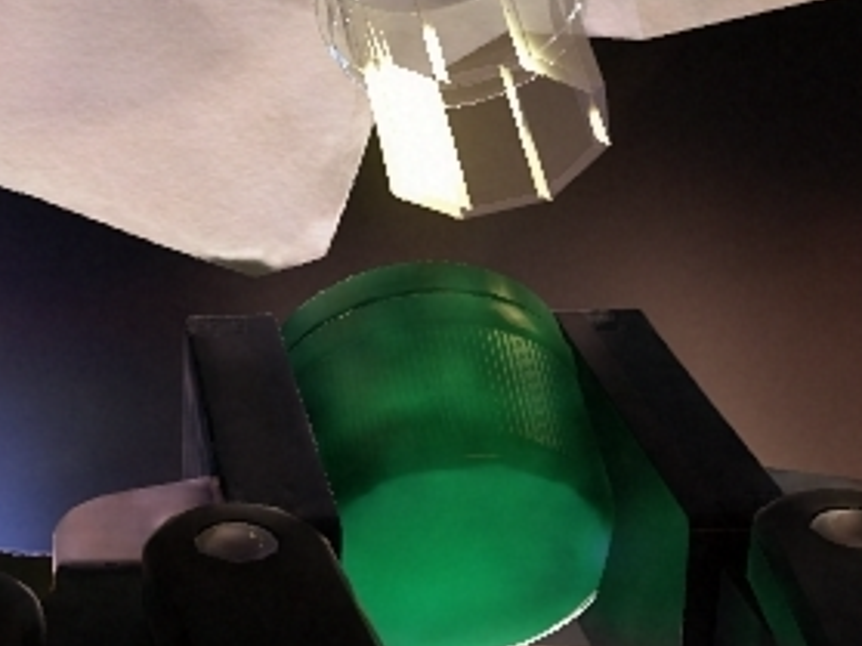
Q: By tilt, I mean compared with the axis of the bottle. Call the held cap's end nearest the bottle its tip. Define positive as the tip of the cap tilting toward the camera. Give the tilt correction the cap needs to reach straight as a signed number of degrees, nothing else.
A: 8.7

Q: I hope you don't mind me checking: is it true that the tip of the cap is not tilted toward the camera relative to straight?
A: Yes

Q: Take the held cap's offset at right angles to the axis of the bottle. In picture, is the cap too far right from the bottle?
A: No

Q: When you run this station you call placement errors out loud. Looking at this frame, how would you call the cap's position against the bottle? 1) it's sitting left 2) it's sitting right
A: 1
